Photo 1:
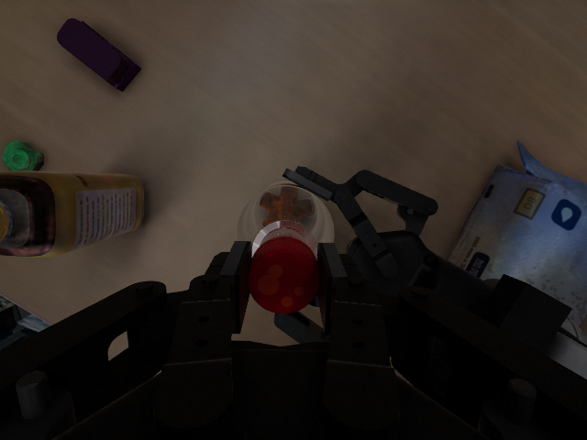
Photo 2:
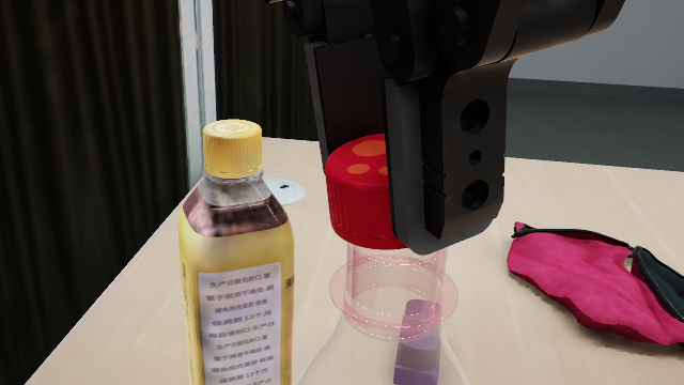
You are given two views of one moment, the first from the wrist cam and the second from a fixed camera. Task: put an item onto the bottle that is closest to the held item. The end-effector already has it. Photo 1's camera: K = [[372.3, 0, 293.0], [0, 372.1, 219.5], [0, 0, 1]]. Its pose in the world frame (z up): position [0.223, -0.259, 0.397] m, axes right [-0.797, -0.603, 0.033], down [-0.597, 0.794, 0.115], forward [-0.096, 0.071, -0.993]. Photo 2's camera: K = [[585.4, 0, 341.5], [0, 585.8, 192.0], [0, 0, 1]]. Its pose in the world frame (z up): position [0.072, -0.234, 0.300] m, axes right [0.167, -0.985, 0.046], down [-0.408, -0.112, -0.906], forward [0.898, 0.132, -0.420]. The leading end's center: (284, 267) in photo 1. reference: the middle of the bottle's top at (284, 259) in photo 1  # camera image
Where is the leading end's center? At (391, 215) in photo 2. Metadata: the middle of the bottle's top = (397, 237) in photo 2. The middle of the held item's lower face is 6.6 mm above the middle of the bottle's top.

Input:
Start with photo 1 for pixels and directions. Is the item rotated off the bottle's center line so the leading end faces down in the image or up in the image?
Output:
Up

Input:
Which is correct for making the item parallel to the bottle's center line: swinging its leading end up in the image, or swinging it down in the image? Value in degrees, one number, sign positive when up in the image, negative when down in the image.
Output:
-10

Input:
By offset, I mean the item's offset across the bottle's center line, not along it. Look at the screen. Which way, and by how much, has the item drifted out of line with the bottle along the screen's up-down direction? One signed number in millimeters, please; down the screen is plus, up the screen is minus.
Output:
+2 mm

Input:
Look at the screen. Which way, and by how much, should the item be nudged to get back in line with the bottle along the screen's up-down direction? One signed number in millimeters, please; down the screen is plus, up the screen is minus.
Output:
-2 mm

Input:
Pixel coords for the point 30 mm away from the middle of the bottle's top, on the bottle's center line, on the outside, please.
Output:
(284, 277)

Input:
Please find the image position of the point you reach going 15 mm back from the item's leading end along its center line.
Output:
(284, 282)

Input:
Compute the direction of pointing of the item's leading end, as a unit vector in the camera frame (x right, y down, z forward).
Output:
[-0.02, -0.28, 0.96]

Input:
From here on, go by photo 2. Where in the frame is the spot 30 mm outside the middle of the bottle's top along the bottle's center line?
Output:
(409, 121)

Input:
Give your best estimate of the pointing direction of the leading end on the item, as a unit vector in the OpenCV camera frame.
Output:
[0.10, 0.87, 0.48]

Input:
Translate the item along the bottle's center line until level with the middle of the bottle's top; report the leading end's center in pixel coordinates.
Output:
(389, 239)

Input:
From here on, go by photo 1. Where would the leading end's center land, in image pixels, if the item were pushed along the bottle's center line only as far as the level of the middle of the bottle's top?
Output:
(283, 264)
